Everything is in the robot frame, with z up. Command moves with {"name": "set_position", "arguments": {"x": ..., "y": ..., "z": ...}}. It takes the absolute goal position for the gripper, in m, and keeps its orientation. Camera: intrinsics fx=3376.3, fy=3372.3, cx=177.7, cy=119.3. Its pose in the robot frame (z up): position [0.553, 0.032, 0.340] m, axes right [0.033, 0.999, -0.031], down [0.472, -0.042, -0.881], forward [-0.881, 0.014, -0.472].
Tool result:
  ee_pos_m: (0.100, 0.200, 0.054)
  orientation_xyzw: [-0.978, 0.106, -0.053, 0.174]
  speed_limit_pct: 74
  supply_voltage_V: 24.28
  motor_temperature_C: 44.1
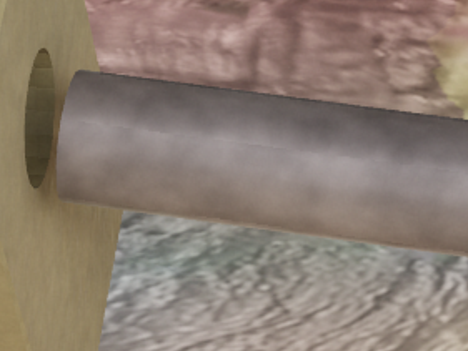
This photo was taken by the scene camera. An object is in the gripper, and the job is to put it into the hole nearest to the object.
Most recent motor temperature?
44.1 C
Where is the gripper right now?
(0.100, 0.200, 0.054)
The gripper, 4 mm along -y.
{"name": "set_position", "arguments": {"x": 0.100, "y": 0.196, "z": 0.054}}
